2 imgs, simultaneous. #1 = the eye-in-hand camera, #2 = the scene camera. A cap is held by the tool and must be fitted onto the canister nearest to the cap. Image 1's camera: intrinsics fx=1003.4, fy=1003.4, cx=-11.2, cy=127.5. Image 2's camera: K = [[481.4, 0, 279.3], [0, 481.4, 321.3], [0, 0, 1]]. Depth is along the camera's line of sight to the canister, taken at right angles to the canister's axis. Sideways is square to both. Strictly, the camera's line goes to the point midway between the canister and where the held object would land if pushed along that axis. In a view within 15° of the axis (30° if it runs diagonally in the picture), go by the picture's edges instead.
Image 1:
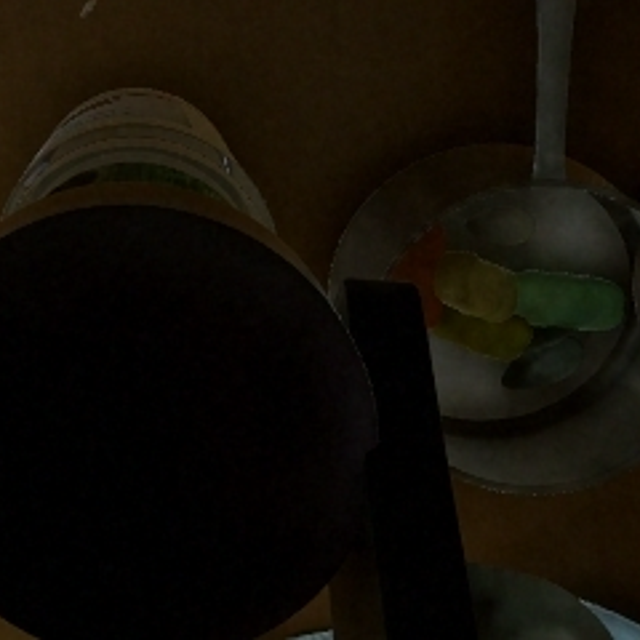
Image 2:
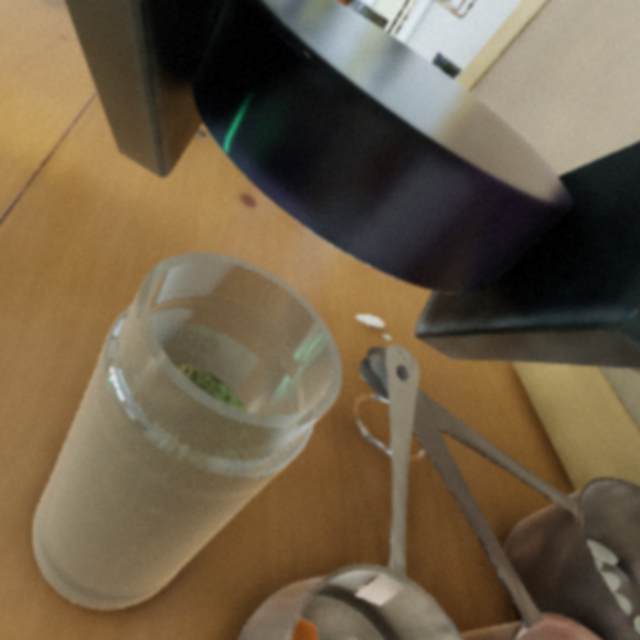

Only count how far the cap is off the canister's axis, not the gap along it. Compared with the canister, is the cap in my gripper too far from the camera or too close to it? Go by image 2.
It's too close to the camera.
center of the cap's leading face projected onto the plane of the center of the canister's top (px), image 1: x=131, y=300
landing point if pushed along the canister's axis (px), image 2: x=243, y=335
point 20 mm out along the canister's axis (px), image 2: x=306, y=242
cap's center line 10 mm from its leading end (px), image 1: x=128, y=433
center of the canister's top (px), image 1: x=133, y=287
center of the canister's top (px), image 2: x=247, y=329
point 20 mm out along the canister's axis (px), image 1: x=133, y=333
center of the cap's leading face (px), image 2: x=355, y=168
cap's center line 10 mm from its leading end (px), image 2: x=405, y=95
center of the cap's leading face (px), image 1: x=129, y=392

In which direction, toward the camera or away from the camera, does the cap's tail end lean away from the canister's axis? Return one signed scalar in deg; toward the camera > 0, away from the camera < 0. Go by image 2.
0.9

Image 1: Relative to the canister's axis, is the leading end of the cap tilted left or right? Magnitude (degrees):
0.2 deg left
